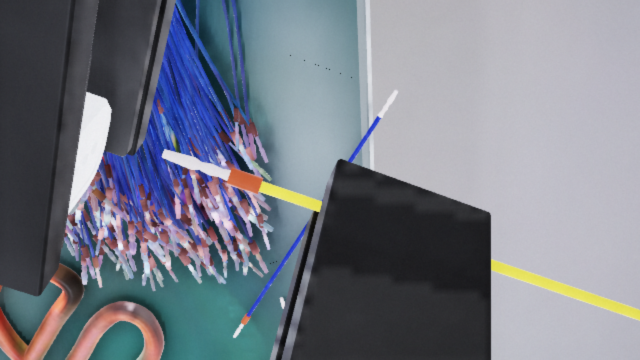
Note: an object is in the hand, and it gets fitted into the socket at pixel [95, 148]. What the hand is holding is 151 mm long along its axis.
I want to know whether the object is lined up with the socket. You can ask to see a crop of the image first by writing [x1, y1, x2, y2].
[40, 0, 330, 290]
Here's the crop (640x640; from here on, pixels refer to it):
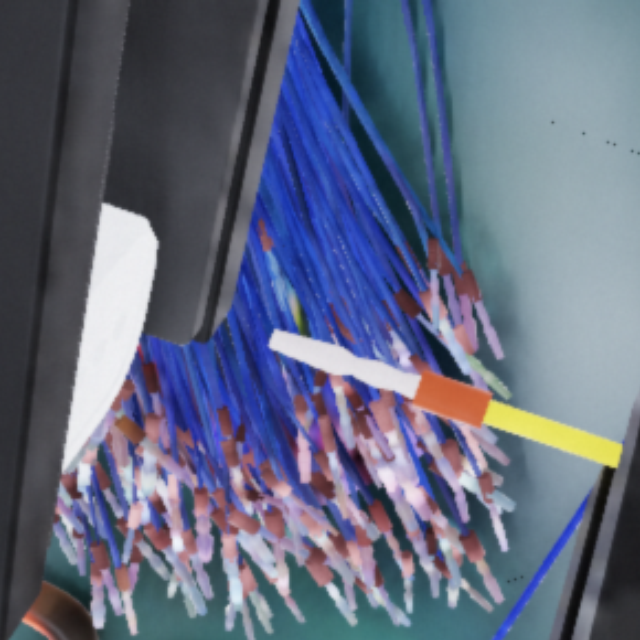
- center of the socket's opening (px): (123, 326)
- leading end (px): (272, 338)
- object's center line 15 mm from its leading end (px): (454, 400)
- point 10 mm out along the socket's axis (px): (240, 367)
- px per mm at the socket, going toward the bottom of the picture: 12.2
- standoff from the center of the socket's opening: 12.6 mm
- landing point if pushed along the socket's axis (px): (116, 284)
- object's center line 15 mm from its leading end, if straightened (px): (453, 401)
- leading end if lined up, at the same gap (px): (270, 377)
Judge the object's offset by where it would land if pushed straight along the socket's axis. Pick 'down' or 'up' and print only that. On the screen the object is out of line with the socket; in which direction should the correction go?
down
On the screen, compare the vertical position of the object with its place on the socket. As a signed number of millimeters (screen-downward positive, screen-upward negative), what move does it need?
+3.0 mm
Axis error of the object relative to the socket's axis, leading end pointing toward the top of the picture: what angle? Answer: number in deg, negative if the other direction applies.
-1
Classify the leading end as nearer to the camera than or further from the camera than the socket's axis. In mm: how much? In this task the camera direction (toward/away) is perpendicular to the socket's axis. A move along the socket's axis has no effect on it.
6.8 mm nearer
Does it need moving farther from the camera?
Yes.
